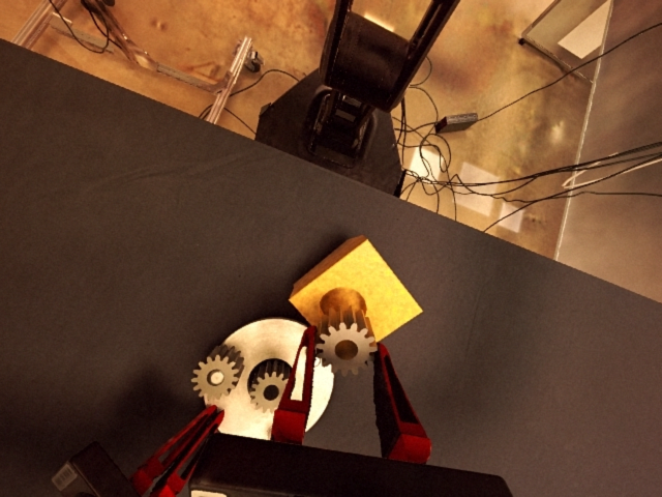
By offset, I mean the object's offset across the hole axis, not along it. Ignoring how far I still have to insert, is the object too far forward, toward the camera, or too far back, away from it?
It's too far back.
